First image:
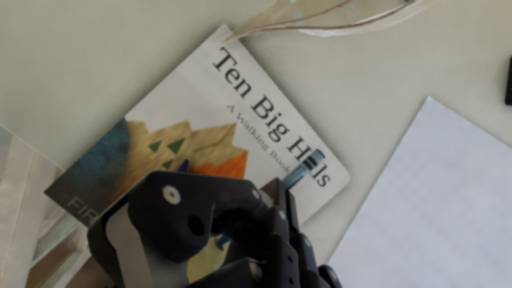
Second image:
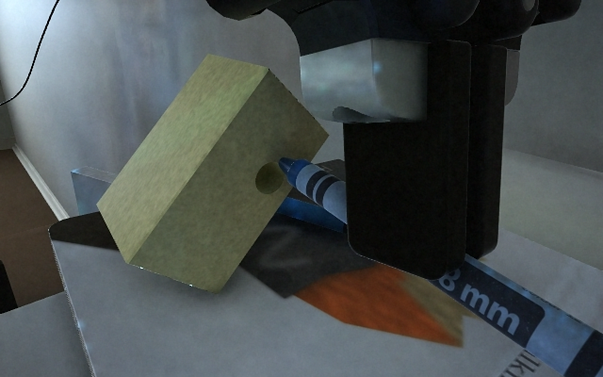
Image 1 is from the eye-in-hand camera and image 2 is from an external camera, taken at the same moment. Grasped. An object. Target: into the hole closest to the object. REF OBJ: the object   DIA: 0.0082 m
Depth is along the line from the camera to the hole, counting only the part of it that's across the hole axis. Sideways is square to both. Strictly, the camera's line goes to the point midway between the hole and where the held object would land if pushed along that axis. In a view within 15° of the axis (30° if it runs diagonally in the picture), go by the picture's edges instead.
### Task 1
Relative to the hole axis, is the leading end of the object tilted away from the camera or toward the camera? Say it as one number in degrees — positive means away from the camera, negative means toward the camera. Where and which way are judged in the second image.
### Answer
-2

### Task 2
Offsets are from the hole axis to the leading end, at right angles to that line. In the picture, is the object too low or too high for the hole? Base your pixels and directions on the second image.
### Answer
It's too high in the picture.

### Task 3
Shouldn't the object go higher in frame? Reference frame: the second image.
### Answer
No

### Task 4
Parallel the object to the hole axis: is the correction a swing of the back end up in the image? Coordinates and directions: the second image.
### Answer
Yes

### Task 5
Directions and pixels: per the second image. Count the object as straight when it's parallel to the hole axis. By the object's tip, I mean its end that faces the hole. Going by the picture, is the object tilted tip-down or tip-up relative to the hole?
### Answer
tip-up
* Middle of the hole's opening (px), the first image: (218, 244)
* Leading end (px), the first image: (217, 245)
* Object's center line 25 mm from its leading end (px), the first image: (246, 219)
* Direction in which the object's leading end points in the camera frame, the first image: [-0.75, 0.66, -0.02]
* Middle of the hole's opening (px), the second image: (270, 178)
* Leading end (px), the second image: (281, 161)
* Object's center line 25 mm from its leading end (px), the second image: (338, 198)
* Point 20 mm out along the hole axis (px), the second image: (312, 204)
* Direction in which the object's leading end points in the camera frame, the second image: [-0.60, -0.41, 0.69]
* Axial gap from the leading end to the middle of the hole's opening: 2 mm
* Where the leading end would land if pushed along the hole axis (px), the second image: (278, 159)
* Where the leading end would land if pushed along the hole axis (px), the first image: (215, 246)
